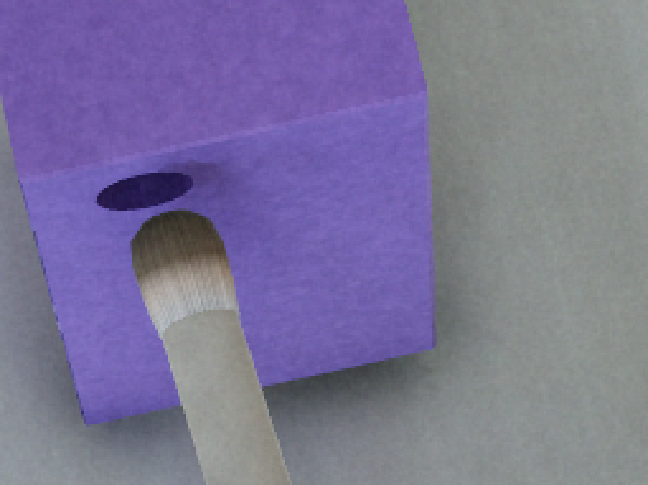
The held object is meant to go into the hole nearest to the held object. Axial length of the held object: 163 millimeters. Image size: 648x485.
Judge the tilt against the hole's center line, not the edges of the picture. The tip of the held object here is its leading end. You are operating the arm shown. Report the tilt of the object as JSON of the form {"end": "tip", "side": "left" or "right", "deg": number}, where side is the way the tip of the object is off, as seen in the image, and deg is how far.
{"end": "tip", "side": "left", "deg": 4}

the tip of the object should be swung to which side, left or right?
right

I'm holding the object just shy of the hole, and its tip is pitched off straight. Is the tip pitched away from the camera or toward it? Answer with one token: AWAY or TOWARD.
TOWARD

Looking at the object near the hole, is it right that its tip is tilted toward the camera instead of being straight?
Yes

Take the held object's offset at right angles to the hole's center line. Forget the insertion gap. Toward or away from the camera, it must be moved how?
Away from the camera

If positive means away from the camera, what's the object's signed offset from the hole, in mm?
-6.3 mm

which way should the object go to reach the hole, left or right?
left
